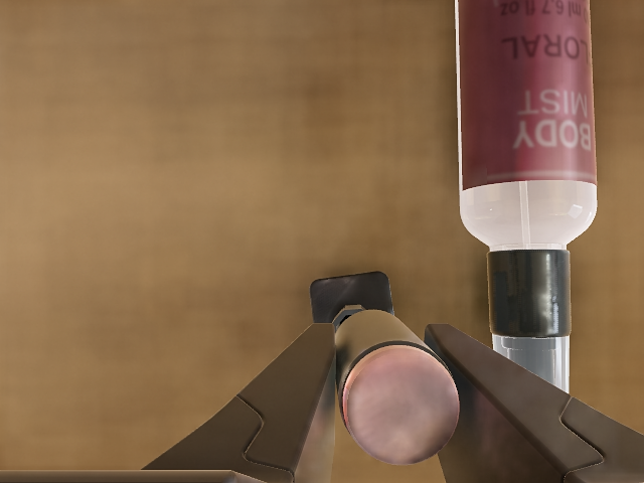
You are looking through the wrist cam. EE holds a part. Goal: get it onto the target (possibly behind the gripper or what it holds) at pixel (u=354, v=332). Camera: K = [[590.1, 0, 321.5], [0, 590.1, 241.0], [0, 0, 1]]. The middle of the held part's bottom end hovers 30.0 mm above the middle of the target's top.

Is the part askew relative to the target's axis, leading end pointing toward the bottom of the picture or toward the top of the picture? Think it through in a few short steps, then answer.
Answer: Leading end at x=372, y=350
30 mm back along its center line: x=388, y=380
If it were straight, that would be at x=379, y=370
The difference has a component of 10.5 px toward the bottom of the picture
At about 6.39 px/mm, that's 10.5 / 6.39 = 1.6 mm
Its back end leans asin(1.6 / 30) = 3° that way, so its leading end points toward the top of the picture
Answer: up
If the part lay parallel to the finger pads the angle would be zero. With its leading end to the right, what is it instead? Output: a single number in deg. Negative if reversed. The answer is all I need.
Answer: 0
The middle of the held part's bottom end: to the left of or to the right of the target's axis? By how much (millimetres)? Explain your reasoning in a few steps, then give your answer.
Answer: Leading end at x=372, y=350, target at x=354, y=332
Gap along the axis ≈ 30.0 mm
Pushed straight on, it lands at x=368, y=338
Its miss has a component of 14.0 px to the right
Scale that way ≈ 3.85 px/mm
Offset = 14.0 / 3.85 = 3.6 mm
Answer: 3.6 mm right
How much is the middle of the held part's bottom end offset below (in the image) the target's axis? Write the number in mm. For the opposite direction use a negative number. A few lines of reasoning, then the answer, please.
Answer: Leading end at x=372, y=350, target at x=354, y=332
Gap along the axis ≈ 30.0 mm
Pushed straight on, it lands at x=368, y=338
Its miss has a component of 5.5 px toward the bottom of the picture
Scale that way ≈ 3.88 px/mm
Offset = 5.5 / 3.88 = 1.4 mm
Answer: 1.4
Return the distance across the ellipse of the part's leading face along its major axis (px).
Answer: 82
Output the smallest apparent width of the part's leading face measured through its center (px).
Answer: 81
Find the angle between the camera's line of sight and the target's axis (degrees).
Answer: 4
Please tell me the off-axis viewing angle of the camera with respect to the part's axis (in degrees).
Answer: 10
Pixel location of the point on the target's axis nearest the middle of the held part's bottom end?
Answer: x=355, y=343
